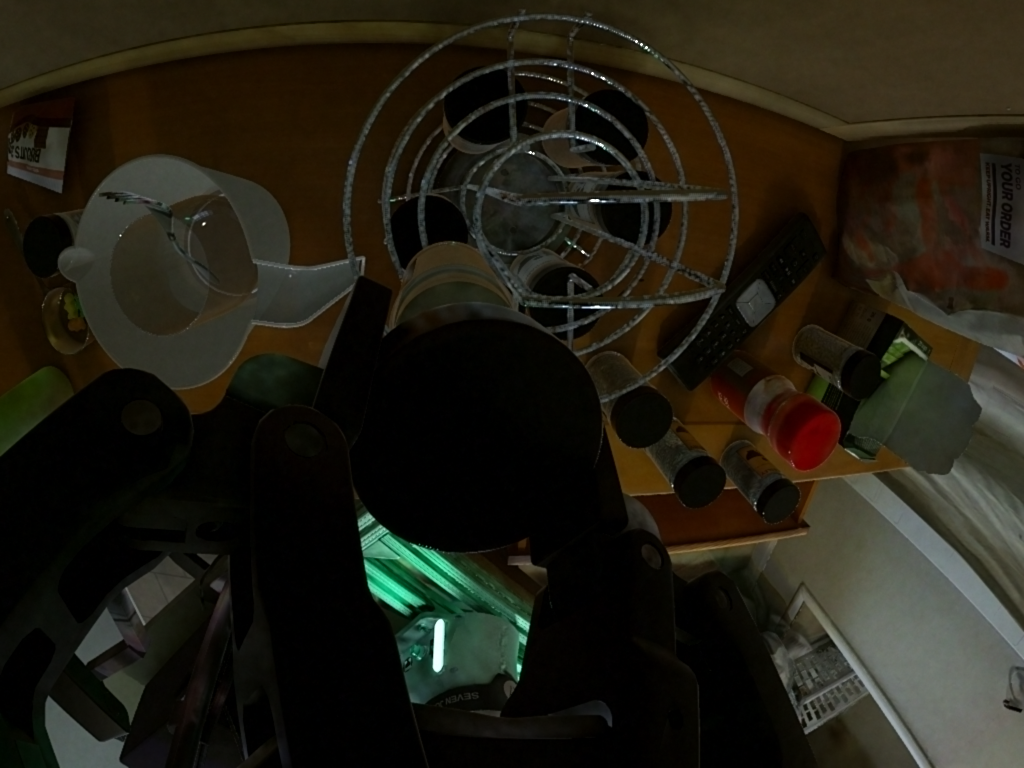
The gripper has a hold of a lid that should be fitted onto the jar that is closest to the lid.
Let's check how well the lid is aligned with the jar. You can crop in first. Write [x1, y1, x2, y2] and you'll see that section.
[280, 140, 730, 590]
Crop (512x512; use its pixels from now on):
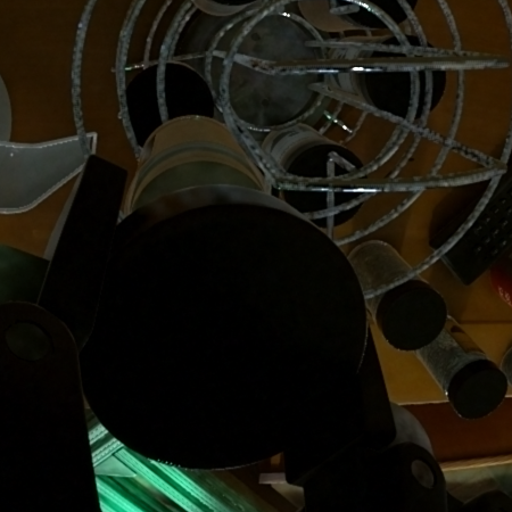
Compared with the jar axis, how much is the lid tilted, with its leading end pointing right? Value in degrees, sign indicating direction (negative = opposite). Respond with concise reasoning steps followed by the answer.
Leading end at (212, 317)
10 mm back along its center line: (225, 346)
If it were straight, that would be at (217, 348)
The difference has a component of 8.3 px right
At about 6.69 px/mm, that's 8.3 / 6.69 = 1.2 mm
Its back end leans asin(1.2 / 10) = 7° that way, so its leading end points left
=> -7
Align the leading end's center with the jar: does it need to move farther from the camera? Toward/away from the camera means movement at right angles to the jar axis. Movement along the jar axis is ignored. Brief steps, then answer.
Leading end at (212, 317), jar at (199, 220)
Gap along the axis ≈ 72.0 mm
Pushed straight on, it lands at (197, 201)
Its miss has a component of 18.6 px closer to the camera
Scale that way ≈ 3.35 px/mm
Offset = 18.6 / 3.35 = 5.6 mm
=> Yes
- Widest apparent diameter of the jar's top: 129 px
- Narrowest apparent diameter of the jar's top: 121 px
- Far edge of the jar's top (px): (207, 279)
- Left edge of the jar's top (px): (135, 228)
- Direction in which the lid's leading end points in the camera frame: [-0.27, -0.36, 0.89]
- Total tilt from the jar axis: 7°
